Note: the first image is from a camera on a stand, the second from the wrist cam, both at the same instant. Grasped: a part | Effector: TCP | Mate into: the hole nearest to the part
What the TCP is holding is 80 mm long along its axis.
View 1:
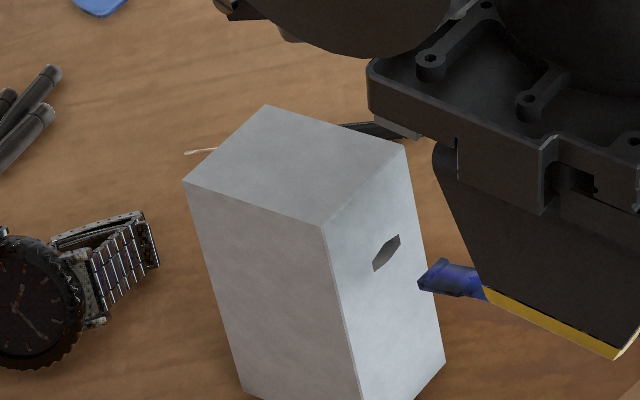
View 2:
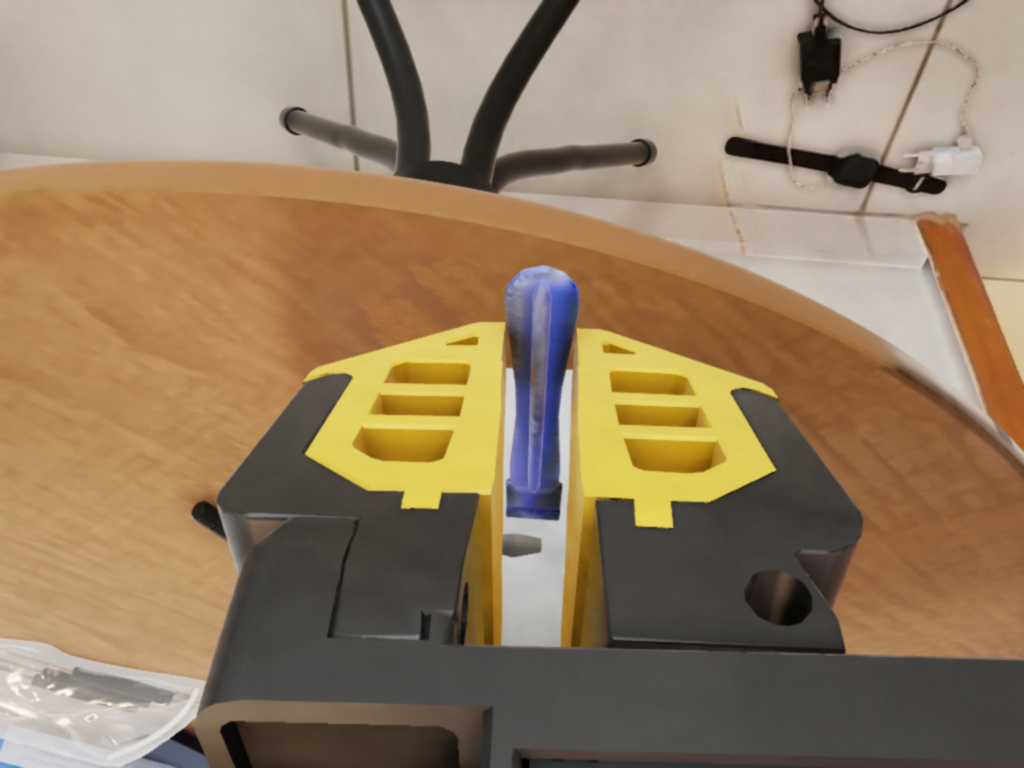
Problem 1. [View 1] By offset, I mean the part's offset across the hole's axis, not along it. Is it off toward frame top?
No

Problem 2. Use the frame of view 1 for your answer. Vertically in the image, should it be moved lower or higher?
Higher

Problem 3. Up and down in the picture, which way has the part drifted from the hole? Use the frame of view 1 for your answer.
Down

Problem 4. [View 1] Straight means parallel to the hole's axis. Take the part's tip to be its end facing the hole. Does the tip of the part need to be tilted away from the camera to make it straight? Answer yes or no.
no

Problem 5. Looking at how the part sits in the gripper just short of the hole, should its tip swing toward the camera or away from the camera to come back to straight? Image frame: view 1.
Its tip should swing 7° toward the camera.

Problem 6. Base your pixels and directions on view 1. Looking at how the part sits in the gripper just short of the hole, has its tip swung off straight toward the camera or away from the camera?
Its tip has swung 7° away from the camera.

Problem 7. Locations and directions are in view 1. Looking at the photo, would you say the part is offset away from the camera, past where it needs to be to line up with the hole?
No

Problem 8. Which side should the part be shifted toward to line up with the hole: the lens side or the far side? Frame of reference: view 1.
the far side

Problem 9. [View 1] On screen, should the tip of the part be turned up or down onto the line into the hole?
up

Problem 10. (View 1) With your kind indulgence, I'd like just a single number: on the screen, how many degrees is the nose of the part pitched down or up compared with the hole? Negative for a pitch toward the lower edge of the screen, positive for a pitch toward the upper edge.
-5°

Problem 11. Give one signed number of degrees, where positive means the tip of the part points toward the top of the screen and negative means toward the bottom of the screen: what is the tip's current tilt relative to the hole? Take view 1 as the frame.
-5
